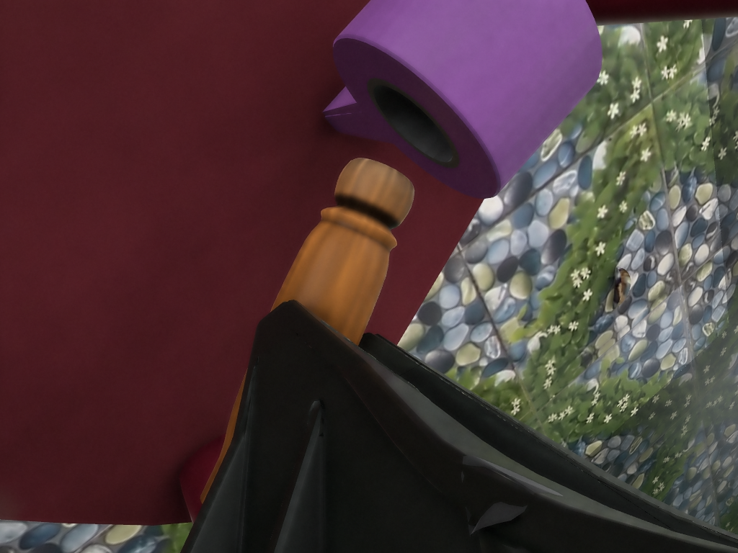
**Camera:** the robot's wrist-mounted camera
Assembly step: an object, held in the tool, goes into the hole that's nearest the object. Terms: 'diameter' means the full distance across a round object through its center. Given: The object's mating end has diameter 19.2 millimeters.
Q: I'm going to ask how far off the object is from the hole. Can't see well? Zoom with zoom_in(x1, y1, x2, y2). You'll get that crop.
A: zoom_in(230, 0, 590, 360)
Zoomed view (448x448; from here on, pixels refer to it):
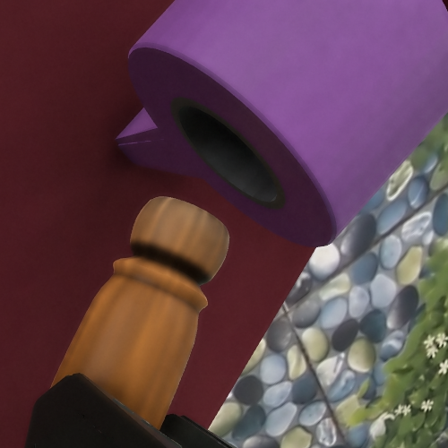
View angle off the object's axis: 73°
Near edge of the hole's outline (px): (240, 139)

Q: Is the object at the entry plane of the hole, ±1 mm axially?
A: No
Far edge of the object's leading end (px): (183, 225)
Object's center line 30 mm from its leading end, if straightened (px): (85, 332)
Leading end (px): (191, 215)
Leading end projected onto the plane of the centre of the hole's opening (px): (231, 170)

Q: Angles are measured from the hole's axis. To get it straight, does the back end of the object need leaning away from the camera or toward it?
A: Away from the camera
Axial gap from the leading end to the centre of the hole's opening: 12 mm
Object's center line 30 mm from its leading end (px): (126, 359)
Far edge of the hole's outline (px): (215, 169)

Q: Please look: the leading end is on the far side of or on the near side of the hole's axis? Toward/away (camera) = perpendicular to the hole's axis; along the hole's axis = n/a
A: Far side

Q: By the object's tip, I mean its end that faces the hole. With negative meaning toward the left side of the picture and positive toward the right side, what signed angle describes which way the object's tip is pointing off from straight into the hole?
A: -17°

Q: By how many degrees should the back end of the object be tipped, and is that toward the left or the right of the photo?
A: 17°, toward the left.
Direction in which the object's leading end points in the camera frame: [0.40, -0.91, 0.11]
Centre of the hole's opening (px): (227, 155)
